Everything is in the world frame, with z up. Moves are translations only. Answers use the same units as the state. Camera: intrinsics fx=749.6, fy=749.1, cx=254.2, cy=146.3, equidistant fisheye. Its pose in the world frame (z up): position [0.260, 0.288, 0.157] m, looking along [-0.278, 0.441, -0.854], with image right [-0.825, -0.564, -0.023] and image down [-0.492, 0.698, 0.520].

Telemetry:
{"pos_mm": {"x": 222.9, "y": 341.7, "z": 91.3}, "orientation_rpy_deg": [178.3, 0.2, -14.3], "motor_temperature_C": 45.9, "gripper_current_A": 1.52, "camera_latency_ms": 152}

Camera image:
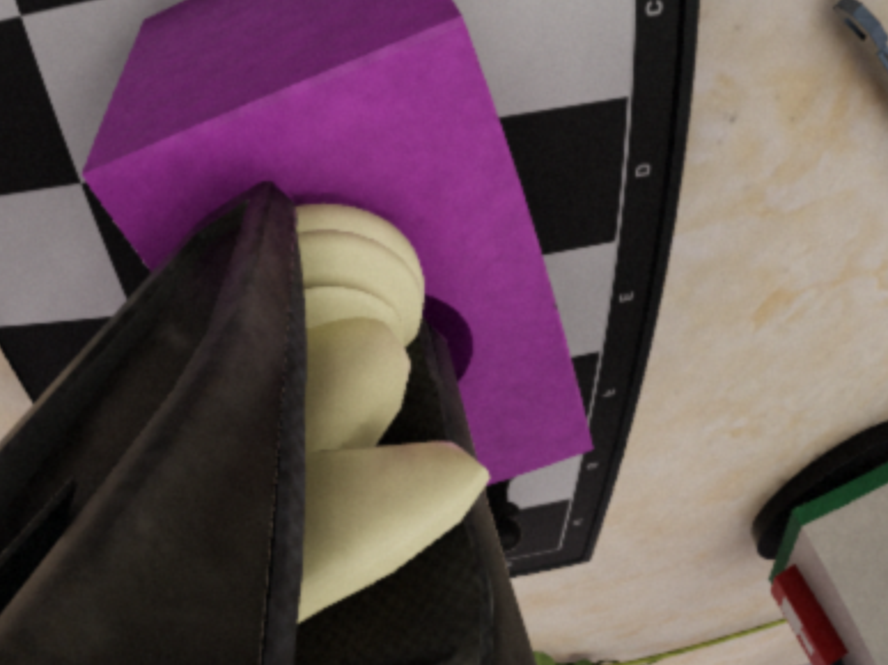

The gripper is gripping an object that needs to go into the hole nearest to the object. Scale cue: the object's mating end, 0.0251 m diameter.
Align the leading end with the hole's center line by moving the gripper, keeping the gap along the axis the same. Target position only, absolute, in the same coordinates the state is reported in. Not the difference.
{"x": 206.0, "y": 349.5, "z": 91.3}
